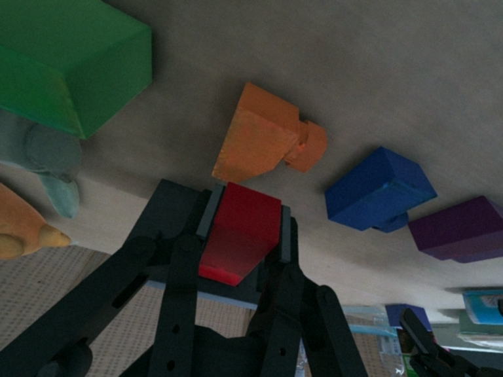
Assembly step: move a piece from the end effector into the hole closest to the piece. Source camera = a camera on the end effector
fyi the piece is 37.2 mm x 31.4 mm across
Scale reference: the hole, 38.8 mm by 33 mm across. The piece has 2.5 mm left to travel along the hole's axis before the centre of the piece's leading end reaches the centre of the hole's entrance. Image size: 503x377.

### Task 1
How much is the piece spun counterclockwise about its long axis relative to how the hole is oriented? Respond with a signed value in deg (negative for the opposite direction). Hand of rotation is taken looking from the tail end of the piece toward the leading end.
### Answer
-3
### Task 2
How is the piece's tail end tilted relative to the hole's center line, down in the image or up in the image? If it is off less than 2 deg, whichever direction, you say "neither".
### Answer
Up
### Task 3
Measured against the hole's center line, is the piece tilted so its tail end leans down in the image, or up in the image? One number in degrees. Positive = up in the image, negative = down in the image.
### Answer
5
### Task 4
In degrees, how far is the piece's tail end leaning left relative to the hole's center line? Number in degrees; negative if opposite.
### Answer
4
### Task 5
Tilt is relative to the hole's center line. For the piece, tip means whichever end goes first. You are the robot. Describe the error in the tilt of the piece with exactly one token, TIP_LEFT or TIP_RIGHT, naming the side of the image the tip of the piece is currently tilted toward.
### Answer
TIP_RIGHT
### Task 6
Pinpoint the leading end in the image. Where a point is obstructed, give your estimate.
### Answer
[220, 263]
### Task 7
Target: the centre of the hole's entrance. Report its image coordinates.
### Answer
[222, 263]
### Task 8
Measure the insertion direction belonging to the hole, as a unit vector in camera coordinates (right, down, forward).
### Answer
[-0.39, 0.54, 0.75]
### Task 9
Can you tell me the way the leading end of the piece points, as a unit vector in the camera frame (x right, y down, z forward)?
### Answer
[-0.31, 0.63, 0.71]
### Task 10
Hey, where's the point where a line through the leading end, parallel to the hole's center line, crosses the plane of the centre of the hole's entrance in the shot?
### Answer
[220, 264]
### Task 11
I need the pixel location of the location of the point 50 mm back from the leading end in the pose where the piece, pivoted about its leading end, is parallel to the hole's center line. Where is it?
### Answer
[238, 247]
